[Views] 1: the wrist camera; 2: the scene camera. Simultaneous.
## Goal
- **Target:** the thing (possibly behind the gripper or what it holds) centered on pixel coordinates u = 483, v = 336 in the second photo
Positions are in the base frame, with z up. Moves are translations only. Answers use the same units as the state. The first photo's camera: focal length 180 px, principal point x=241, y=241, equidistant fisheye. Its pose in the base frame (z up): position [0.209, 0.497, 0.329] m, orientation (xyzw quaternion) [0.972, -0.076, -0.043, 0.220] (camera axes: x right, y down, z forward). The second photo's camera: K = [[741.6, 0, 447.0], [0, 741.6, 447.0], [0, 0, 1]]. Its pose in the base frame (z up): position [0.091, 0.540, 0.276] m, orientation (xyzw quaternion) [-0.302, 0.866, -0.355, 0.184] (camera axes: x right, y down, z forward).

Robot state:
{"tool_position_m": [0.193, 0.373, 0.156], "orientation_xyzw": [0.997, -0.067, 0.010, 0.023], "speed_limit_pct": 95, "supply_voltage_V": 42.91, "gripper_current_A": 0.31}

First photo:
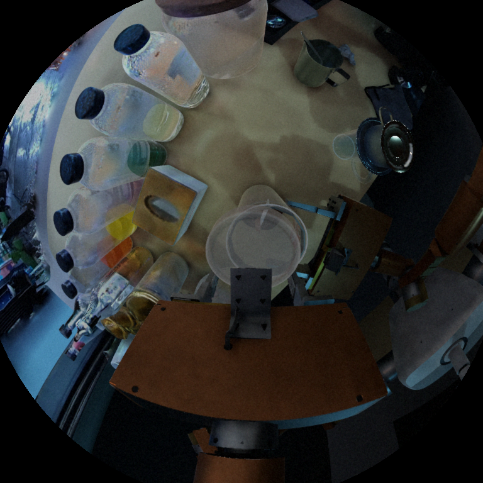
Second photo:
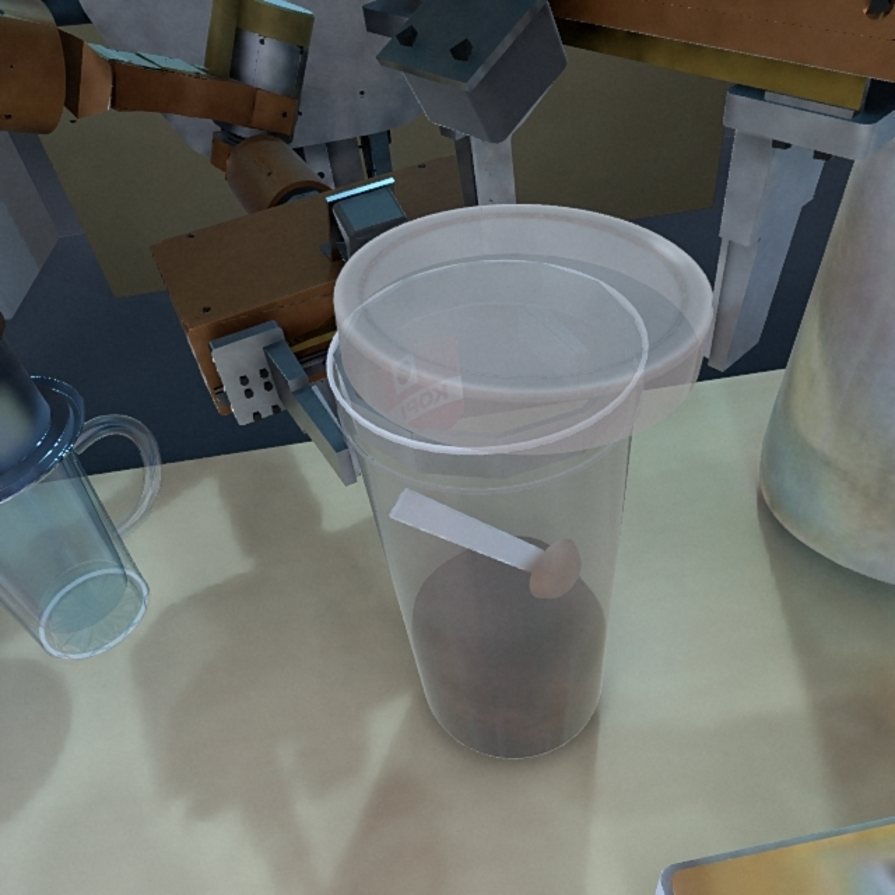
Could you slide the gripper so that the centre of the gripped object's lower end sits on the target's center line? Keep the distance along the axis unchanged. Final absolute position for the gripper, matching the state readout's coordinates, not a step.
[0.209, 0.369, 0.156]
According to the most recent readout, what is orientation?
[0.997, -0.067, 0.010, 0.023]
